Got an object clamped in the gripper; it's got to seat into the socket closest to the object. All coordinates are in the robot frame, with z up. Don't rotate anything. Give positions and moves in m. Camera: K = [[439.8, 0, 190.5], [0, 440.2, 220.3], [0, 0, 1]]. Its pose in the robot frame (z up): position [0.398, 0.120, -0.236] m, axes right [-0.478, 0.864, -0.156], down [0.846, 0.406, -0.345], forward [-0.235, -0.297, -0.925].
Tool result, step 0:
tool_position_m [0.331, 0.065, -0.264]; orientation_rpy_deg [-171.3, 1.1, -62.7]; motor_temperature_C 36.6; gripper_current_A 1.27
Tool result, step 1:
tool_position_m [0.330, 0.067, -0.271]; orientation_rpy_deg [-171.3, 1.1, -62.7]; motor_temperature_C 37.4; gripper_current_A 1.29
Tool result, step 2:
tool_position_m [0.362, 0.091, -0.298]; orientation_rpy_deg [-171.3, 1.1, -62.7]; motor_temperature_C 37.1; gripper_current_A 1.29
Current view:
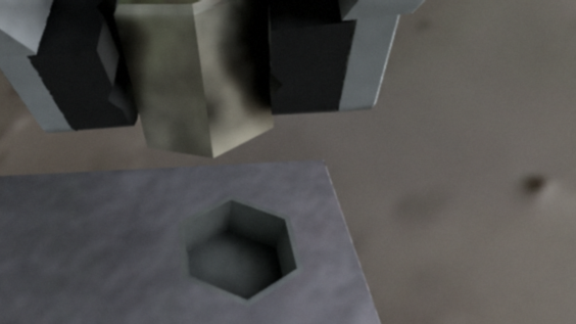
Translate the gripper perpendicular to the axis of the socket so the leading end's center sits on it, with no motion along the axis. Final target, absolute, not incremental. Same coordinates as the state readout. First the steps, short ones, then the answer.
Now at [0.362, 0.091, -0.298]
Move by [-0.002, 0.009, -0.001]
x: 0.362 - 0.002 = 0.360
y: 0.091 + 0.009 = 0.100
z: -0.298 - 0.001 = -0.299
So: [0.360, 0.100, -0.299]
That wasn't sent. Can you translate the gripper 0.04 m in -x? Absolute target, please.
[0.322, 0.091, -0.298]
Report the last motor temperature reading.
37.1 C
